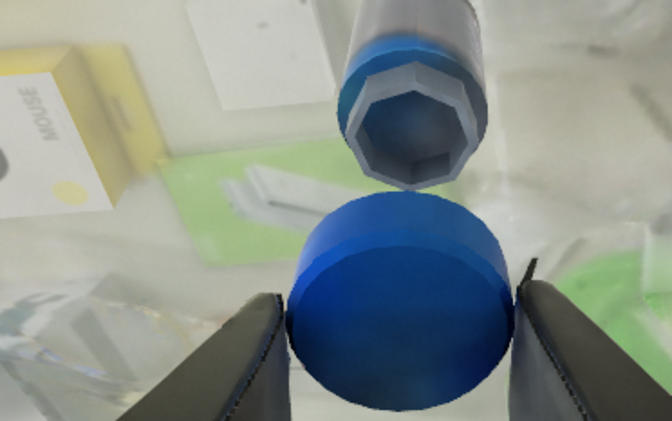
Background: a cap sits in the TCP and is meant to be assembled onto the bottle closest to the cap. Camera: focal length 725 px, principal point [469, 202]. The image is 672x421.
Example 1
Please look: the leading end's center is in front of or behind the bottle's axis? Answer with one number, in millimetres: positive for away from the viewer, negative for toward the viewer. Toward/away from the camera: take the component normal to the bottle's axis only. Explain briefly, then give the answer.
Leading end at [402, 281], bottle at [411, 140]
Gap along the axis ≈ 31.5 mm
Pushed straight on, it lands at [410, 139]
Its miss has a component of 1.2 px toward the viewer
Scale that way ≈ 5.29 px/mm
Offset = 1.2 / 5.29 = 0.2 mm
Final answer: -0.2

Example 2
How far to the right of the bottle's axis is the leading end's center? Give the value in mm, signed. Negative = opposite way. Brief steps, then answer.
Leading end at [402, 281], bottle at [411, 140]
Gap along the axis ≈ 31.5 mm
Pushed straight on, it lands at [410, 139]
Its miss has a component of 0.9 px to the left
Scale that way ≈ 6.38 px/mm
Offset = 0.9 / 6.38 = 0.1 mm
Final answer: -0.1

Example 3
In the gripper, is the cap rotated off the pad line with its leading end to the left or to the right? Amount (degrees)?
0 deg

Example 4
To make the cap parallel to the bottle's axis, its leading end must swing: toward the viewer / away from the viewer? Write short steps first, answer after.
If it were straight, the cap would be seen about 45° from end-on
It's seen about 37° from end-on
Its rear end leans 45 - 37 = 8° toward the viewer, so its leading end points away from the viewer
Final answer: Toward

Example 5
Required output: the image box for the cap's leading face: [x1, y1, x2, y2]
[295, 190, 507, 361]

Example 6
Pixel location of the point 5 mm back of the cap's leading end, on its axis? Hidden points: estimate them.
[402, 307]

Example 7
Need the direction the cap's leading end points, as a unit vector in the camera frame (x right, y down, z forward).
[-0.06, -0.51, 0.86]

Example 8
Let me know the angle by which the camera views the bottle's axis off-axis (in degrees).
34

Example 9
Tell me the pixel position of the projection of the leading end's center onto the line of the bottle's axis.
[404, 283]

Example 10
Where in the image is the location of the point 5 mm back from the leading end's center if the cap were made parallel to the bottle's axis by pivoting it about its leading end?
[401, 312]
